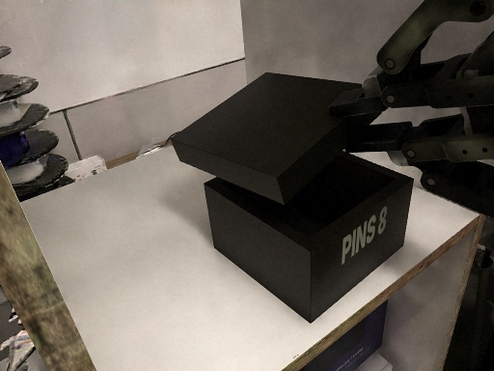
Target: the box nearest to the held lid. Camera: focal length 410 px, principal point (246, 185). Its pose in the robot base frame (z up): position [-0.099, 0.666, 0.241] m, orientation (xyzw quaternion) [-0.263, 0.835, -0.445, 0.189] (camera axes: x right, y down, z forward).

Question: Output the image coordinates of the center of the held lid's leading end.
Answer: (276, 137)
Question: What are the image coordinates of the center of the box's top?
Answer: (305, 181)
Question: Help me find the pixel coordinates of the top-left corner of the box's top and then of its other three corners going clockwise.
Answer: (202, 183), (302, 134), (415, 178), (310, 252)
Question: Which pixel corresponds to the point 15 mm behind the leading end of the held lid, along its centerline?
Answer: (271, 118)
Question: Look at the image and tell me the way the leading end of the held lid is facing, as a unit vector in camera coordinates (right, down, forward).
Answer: [0.26, 0.76, 0.59]
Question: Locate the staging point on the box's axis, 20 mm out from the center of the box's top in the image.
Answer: (305, 154)
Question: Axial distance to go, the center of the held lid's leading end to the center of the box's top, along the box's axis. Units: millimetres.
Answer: 25.1 mm
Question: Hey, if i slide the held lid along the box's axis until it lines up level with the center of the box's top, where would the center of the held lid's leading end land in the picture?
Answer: (278, 169)
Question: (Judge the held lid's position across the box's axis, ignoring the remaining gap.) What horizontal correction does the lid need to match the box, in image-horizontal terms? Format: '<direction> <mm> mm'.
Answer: right 18.6 mm
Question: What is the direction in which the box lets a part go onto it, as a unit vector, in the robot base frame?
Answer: [0.00, 0.00, -1.00]
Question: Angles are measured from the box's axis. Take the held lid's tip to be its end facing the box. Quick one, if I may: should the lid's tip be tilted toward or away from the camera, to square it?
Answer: Toward
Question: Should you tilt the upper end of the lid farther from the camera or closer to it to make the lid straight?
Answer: farther
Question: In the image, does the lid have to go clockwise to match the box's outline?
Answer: Yes.
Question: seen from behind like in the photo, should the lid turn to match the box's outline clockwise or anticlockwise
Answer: clockwise
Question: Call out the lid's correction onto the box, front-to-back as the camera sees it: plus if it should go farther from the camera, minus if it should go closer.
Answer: -16.0 mm
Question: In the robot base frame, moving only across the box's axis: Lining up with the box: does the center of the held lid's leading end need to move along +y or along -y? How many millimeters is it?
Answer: +y, 3.2 mm
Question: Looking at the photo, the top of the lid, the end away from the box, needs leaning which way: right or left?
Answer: right
